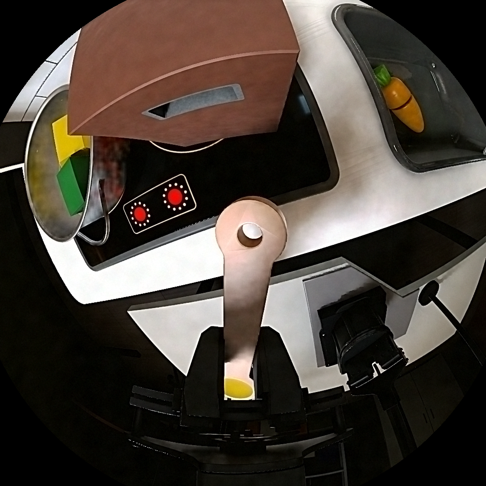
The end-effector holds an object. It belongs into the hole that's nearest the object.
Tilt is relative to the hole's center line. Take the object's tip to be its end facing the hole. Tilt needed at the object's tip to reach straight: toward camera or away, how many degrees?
Away, 2.0°

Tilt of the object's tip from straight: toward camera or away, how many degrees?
Toward, 2.0°

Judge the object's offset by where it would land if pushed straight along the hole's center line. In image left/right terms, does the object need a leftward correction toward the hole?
Yes

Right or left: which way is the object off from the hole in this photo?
It's off to the right.

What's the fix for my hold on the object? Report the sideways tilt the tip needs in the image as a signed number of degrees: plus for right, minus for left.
-10.7°

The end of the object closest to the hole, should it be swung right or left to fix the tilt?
It should be swung left.
